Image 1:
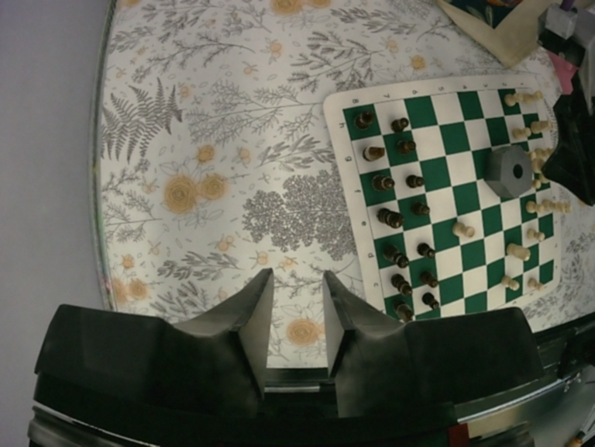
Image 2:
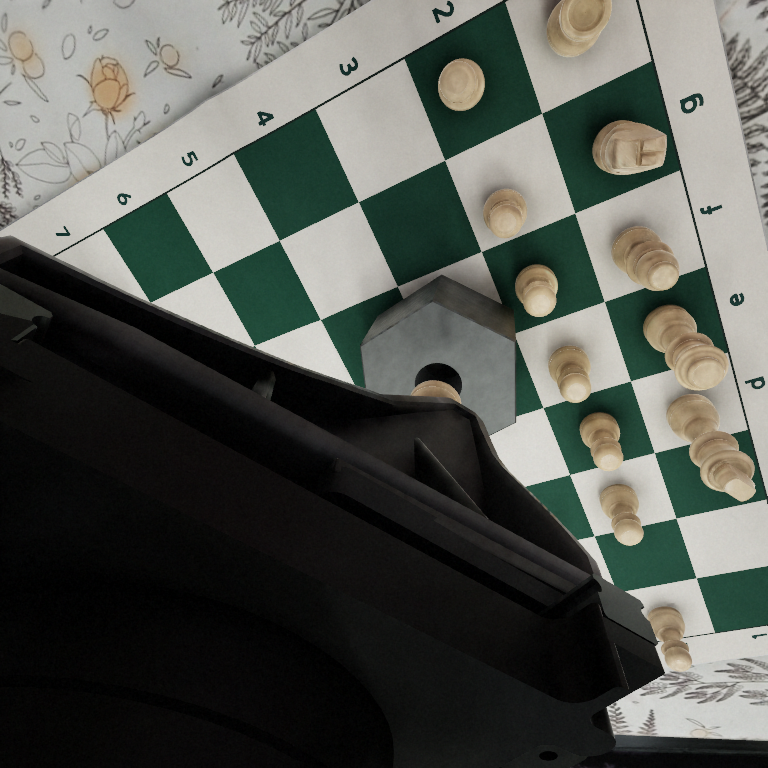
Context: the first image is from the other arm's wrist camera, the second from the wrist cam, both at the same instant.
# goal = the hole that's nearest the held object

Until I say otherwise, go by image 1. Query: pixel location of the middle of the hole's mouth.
(518, 171)
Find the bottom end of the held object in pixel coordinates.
(536, 165)
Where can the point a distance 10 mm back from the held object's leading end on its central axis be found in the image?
(542, 165)
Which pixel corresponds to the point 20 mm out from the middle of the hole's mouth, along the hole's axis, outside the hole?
(528, 171)
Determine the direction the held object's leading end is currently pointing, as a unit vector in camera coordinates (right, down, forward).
[0.01, -0.16, 0.99]
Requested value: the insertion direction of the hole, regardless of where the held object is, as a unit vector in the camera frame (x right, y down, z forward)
[0.00, -0.14, 0.99]
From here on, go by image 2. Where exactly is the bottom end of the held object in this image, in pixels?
(435, 403)
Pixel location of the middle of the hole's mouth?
(438, 384)
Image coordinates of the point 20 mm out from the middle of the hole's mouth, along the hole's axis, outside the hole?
(432, 409)
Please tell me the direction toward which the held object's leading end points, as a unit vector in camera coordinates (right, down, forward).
[0.19, -0.44, 0.88]
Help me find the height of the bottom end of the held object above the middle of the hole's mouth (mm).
29.7
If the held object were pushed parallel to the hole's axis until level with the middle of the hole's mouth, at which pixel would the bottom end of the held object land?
(443, 366)
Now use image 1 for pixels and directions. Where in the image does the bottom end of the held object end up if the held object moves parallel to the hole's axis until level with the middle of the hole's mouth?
(519, 165)
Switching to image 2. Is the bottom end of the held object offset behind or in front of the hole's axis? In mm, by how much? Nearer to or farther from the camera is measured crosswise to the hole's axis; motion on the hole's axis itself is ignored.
7.6 mm in front
